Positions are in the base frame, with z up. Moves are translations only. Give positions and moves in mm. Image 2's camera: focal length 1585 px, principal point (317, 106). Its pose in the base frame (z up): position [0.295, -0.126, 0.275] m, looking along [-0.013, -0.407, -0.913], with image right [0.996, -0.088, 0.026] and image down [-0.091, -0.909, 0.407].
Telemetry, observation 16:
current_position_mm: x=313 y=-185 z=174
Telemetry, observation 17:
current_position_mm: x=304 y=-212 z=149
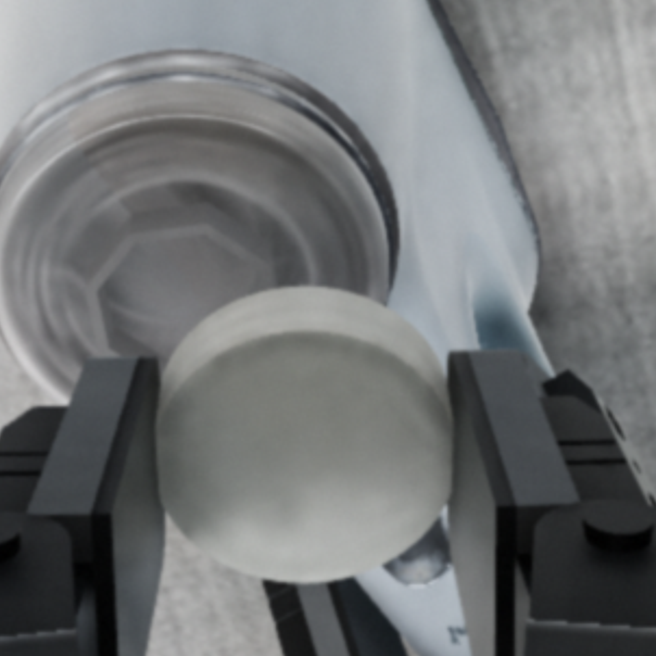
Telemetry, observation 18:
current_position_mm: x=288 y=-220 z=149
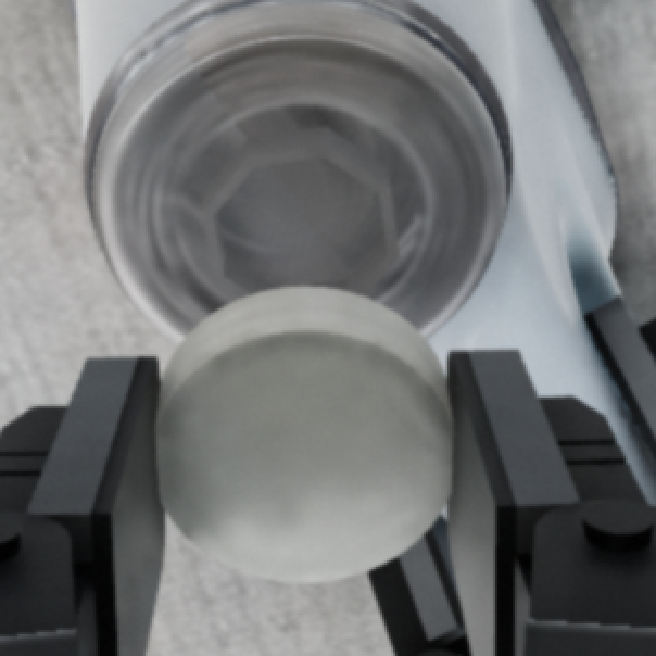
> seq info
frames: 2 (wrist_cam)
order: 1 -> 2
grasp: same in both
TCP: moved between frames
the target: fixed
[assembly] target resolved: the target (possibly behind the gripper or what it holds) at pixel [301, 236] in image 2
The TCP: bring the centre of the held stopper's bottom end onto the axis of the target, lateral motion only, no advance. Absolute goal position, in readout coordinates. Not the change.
x=288 y=-218 z=149

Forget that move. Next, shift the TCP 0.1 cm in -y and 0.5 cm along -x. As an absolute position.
x=283 y=-221 z=149

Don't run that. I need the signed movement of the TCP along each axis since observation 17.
x=-16 y=-8 z=0
